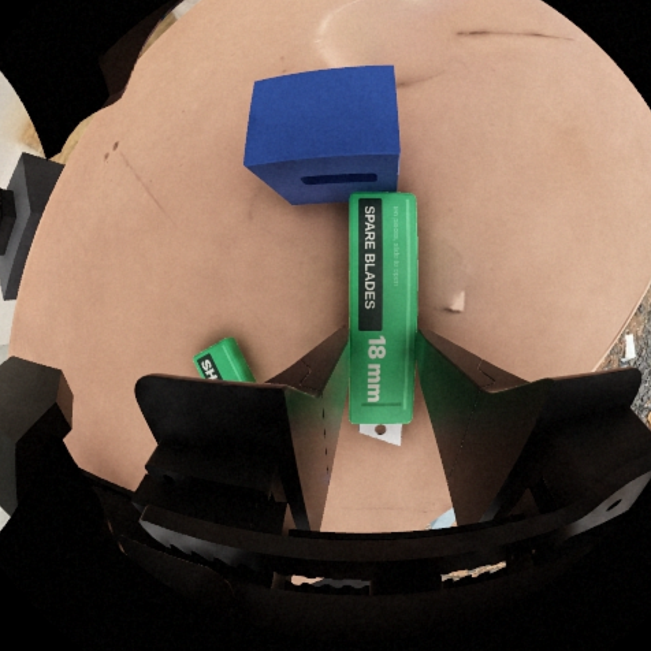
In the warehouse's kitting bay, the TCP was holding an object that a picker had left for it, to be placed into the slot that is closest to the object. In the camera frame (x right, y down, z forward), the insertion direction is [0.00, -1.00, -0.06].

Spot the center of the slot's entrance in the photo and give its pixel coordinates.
[339, 178]

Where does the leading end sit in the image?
[382, 193]

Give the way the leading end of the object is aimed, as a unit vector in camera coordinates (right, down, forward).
[0.00, -1.00, -0.05]

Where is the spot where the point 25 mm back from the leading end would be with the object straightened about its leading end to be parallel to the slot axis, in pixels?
[383, 255]

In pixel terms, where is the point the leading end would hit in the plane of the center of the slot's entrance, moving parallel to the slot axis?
[382, 191]

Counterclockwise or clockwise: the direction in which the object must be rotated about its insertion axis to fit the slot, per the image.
counterclockwise

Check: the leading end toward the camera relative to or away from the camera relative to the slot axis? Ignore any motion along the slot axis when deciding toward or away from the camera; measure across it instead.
away

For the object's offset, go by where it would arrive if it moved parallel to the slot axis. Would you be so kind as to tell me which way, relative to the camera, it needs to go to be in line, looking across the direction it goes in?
Toward the camera

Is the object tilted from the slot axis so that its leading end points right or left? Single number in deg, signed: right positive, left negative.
0.0

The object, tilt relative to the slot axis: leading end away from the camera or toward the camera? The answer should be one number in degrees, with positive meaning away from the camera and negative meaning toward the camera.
0.4

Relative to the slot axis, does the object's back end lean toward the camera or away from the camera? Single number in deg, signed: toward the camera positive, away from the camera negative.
0.4

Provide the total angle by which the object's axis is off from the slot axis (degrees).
0.4
